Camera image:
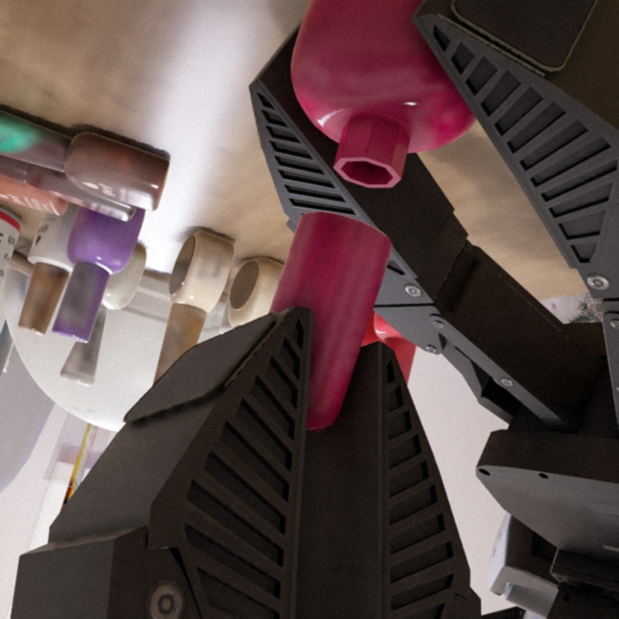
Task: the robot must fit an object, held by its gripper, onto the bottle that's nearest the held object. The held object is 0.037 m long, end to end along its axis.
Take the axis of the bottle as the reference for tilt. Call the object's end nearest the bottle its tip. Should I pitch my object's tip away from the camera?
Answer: Yes.
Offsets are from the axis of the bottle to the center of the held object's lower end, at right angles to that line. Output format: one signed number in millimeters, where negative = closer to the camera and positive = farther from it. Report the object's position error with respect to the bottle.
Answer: -6.2
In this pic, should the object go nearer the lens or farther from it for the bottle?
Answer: Farther
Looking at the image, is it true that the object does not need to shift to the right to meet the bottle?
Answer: No
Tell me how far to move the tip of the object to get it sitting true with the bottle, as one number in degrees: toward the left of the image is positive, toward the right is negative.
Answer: 4.1°
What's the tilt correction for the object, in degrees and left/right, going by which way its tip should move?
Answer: 4.1° left
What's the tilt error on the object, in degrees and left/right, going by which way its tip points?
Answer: 4.1° right
